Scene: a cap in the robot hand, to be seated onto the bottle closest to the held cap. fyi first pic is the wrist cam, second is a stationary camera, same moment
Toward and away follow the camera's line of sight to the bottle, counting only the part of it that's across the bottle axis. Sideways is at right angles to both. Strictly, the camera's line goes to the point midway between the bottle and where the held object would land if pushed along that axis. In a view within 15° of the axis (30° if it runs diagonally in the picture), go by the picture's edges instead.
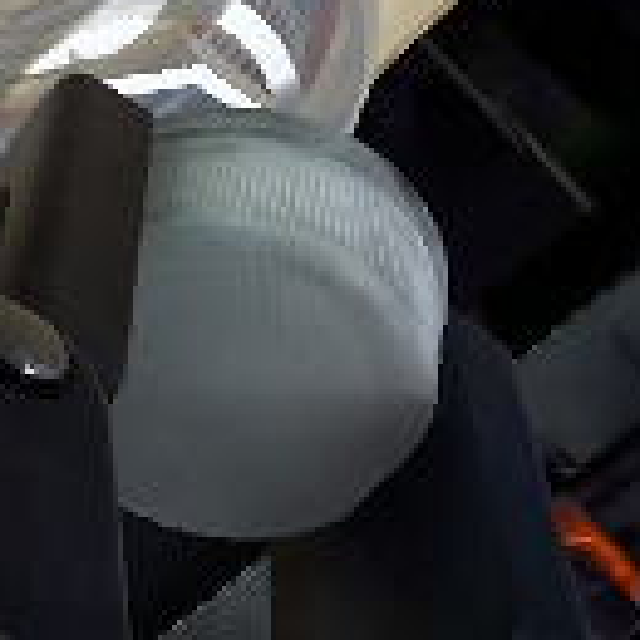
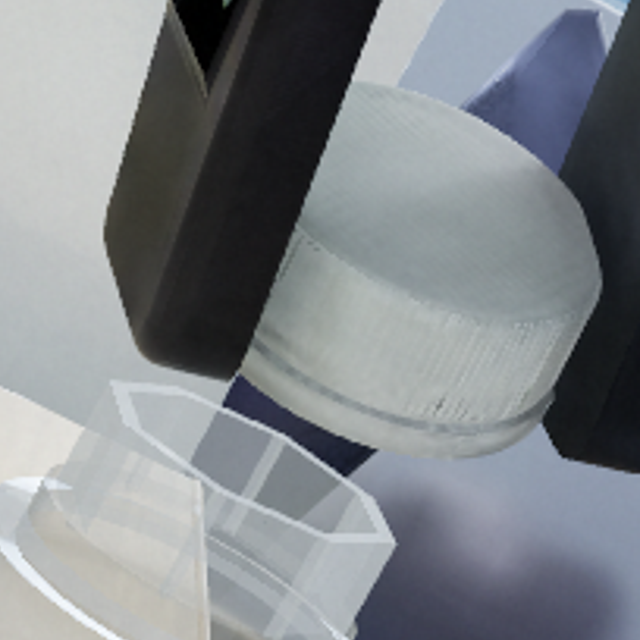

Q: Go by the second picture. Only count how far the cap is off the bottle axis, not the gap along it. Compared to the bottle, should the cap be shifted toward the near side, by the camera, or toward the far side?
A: Toward the near side, 3.5 mm.
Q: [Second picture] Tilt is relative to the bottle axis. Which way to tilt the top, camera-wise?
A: Away from the camera.
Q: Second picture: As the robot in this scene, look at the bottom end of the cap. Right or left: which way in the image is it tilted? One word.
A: right
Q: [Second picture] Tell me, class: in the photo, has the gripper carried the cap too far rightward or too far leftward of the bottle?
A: It has carried it too far rightward.
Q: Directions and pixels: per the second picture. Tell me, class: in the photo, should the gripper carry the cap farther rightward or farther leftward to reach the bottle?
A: It should carry it farther leftward.
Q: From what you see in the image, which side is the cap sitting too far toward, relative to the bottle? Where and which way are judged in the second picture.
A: The right
